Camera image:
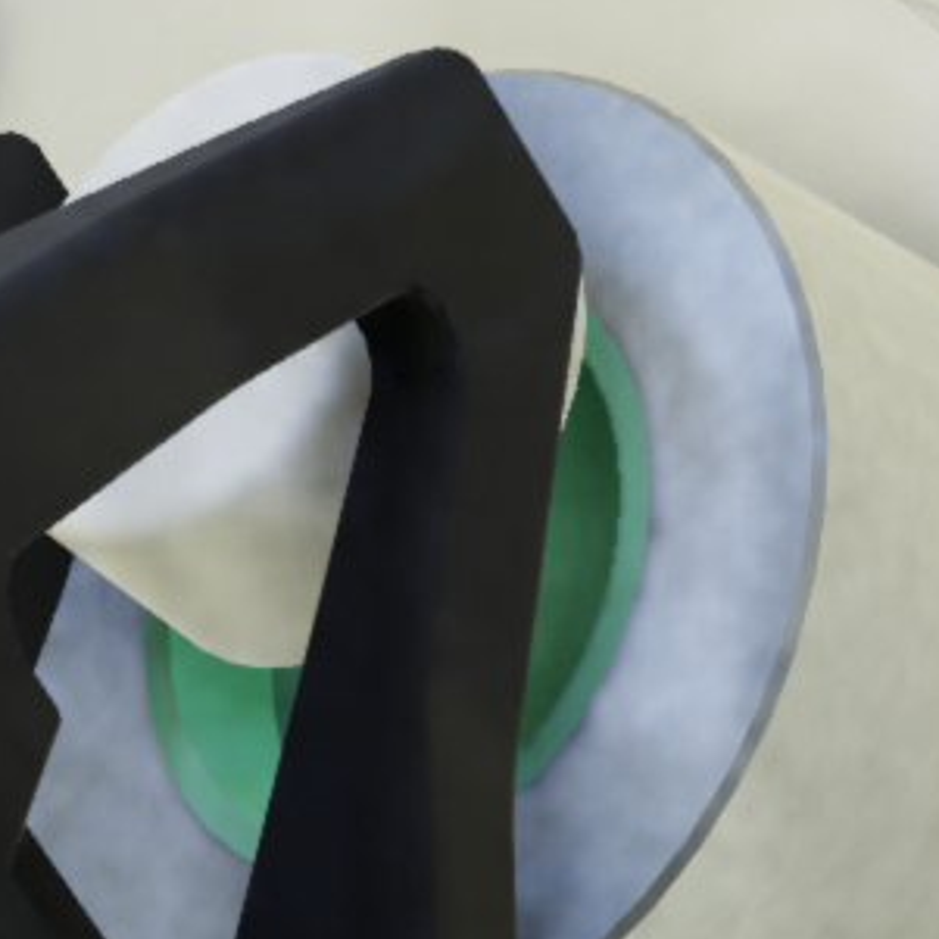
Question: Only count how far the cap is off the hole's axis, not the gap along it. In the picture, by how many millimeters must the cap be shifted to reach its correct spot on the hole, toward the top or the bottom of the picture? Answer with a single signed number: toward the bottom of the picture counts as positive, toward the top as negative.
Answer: +6 mm
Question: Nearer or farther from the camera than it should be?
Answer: nearer
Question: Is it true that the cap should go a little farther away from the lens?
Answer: Yes
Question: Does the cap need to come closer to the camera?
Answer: No.
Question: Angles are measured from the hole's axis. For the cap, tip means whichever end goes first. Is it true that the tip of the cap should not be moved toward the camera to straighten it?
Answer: Yes
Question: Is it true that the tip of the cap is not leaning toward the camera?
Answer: No
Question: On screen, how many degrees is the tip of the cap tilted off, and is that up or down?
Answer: 10°, down
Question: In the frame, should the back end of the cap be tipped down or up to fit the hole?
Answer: down
